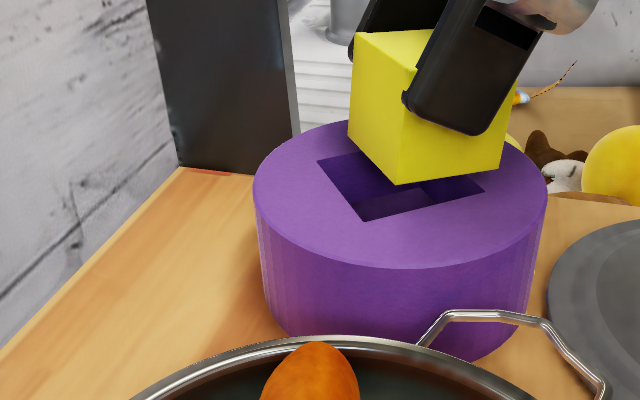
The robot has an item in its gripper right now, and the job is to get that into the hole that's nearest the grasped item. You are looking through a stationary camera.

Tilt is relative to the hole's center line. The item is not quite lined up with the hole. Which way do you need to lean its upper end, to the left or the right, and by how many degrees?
To the left, 4°
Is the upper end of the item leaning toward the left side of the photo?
No
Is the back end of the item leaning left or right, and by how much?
Right, 4°
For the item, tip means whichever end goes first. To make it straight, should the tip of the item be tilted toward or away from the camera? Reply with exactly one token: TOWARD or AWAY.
AWAY
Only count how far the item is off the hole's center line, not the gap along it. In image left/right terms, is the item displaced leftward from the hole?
No
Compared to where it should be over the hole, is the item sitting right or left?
right
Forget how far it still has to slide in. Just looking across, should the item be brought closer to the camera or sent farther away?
closer
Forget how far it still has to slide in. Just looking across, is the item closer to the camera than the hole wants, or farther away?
farther away
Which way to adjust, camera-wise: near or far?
Near.
